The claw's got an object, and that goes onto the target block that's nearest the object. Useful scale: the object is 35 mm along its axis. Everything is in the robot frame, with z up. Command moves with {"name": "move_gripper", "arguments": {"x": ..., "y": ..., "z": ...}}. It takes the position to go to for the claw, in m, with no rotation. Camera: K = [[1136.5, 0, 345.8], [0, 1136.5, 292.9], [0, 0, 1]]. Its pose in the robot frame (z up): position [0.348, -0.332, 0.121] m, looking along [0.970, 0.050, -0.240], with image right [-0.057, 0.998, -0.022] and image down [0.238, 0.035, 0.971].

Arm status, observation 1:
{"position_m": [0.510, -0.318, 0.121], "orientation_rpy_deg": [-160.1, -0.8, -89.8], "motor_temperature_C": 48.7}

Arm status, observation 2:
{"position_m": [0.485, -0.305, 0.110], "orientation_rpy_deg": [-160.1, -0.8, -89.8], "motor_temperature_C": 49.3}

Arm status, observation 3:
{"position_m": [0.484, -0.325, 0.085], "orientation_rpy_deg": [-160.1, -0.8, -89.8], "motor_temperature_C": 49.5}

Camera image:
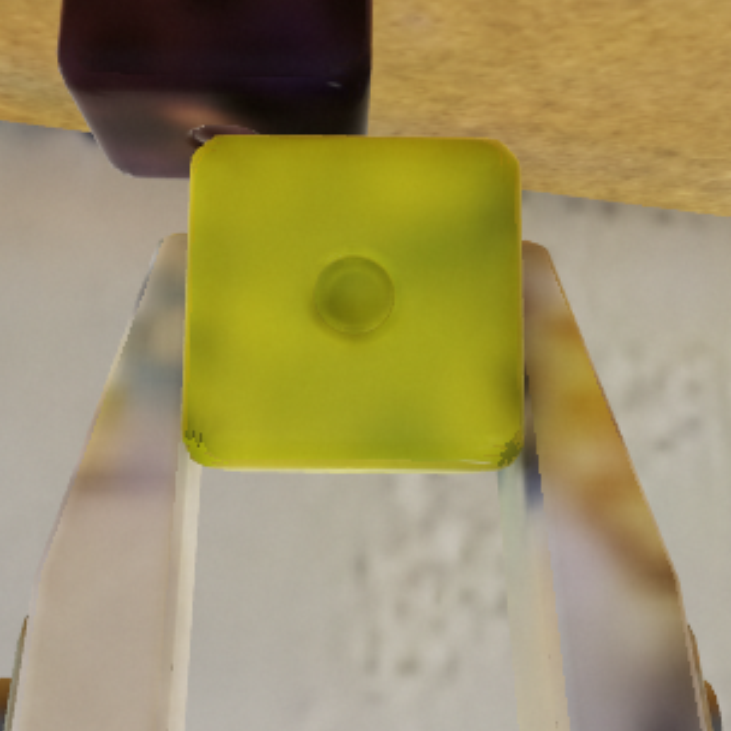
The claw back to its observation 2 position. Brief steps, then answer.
Now at [0.484, -0.325, 0.085]
Move by [0.001, 0.020, 0.025]
x: 0.484 + 0.001 = 0.485
y: -0.325 + 0.020 = -0.305
z: 0.085 + 0.025 = 0.110
Answer: {"name": "move_gripper", "arguments": {"x": 0.485, "y": -0.305, "z": 0.110}}

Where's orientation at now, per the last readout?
[-160.1, -0.8, -89.8]

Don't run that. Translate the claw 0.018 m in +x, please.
{"name": "move_gripper", "arguments": {"x": 0.502, "y": -0.325, "z": 0.085}}

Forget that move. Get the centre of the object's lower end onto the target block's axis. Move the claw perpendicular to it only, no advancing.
{"name": "move_gripper", "arguments": {"x": 0.489, "y": -0.341, "z": 0.085}}
